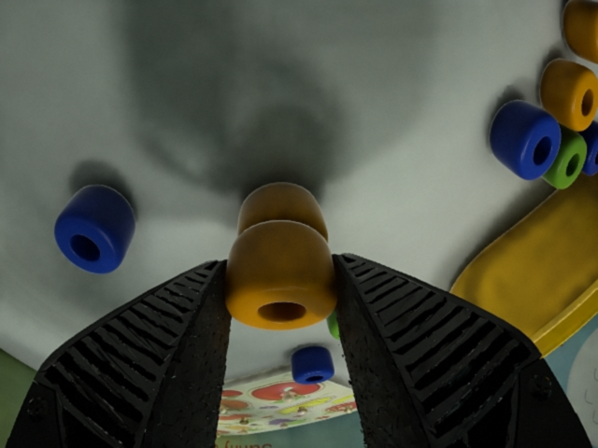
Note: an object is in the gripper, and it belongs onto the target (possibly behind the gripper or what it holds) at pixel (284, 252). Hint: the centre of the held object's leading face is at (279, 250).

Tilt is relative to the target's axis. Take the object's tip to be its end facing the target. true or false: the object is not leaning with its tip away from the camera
true

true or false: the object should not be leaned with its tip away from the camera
false

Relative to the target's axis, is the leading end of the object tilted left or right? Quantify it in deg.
Right, 4 degrees

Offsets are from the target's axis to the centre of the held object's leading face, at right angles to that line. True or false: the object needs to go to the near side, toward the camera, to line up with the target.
False

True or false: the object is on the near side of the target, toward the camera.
True

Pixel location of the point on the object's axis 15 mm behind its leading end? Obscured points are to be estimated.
(281, 298)

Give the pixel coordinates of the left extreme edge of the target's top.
(240, 257)

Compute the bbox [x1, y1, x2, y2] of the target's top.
[240, 216, 327, 280]

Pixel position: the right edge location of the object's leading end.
(327, 247)

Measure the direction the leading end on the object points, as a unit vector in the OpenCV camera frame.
[-0.07, -0.73, 0.68]

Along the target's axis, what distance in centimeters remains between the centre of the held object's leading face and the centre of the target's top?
0.2 cm

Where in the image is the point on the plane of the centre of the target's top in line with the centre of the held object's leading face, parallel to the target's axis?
(279, 244)
